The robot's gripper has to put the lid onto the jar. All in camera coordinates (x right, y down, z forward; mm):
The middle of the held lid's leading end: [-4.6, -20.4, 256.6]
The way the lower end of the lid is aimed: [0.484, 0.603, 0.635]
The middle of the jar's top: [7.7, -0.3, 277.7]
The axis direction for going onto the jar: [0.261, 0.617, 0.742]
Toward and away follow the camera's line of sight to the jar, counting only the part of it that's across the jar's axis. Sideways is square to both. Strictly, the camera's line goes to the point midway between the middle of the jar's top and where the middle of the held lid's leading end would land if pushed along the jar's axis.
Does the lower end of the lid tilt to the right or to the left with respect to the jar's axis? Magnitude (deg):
Right, 12°
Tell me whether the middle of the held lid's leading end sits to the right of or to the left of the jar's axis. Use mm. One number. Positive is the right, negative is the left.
-3.6
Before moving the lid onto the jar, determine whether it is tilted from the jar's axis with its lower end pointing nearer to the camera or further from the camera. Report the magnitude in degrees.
Nearer, 7°
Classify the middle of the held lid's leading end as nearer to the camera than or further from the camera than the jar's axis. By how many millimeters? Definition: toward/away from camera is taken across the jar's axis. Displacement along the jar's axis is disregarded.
Further, 3.0 mm
